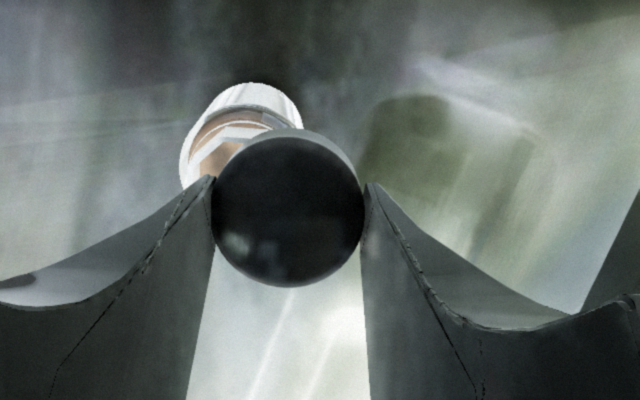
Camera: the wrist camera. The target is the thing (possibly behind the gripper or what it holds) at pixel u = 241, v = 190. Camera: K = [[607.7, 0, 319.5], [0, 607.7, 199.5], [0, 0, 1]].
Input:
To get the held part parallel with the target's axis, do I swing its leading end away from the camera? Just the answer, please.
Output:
no

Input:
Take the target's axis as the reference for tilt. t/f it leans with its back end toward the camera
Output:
true

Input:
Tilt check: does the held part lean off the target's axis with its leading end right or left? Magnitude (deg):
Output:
right, 4°

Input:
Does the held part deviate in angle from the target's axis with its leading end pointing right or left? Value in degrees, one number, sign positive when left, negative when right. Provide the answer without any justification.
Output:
-4

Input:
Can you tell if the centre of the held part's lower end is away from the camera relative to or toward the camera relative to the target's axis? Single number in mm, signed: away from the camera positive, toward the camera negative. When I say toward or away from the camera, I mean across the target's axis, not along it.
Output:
-1

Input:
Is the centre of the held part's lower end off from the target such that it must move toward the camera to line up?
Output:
no

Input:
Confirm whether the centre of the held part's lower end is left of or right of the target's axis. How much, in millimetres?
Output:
right, 13 mm

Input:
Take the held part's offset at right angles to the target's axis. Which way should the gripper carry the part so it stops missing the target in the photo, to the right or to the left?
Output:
It should carry it to the left.
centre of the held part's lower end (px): [289, 198]
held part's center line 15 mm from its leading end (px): [287, 212]
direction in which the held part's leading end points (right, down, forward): [-0.01, -0.22, 0.97]
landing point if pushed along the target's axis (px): [288, 189]
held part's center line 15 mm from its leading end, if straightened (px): [291, 216]
